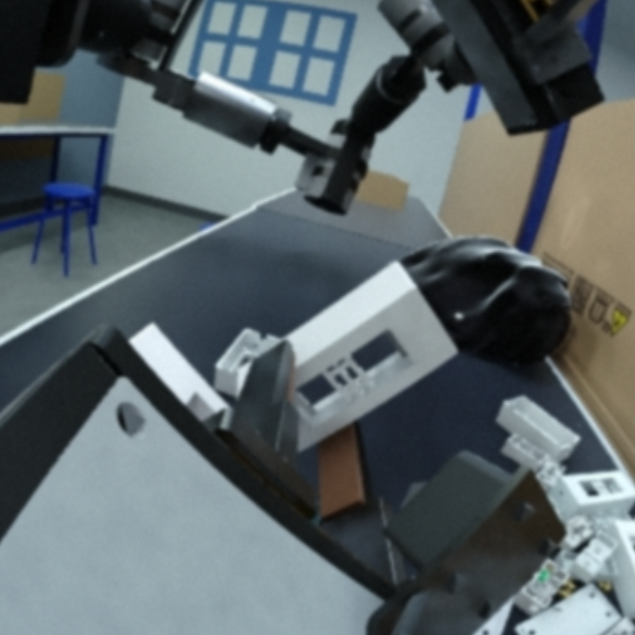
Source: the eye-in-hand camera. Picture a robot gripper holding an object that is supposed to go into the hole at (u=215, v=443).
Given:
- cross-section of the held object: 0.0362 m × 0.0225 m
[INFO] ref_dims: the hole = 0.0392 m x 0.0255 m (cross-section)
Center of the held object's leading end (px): (264, 414)
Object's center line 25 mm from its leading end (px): (314, 383)
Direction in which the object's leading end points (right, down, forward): [-0.81, 0.58, 0.12]
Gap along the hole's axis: 17.8 mm
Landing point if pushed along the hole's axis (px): (236, 430)
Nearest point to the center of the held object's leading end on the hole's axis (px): (243, 427)
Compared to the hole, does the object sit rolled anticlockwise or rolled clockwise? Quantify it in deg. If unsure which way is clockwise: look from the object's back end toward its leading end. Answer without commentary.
Anticlockwise, 13°
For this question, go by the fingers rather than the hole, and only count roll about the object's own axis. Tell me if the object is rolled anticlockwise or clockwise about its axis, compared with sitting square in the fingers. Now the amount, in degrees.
Anticlockwise, 6°
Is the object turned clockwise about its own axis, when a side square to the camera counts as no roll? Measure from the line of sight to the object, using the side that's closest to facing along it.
No
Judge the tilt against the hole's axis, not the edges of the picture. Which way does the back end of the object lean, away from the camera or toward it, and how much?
Away from the camera, 15 degrees.
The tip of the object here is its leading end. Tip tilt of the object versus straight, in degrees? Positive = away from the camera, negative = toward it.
-15°
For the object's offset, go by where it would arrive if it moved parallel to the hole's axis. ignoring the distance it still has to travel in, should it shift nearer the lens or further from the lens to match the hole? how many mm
nearer the lens, 14.7 mm
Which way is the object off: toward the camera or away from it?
Away from the camera, 14.7 mm.
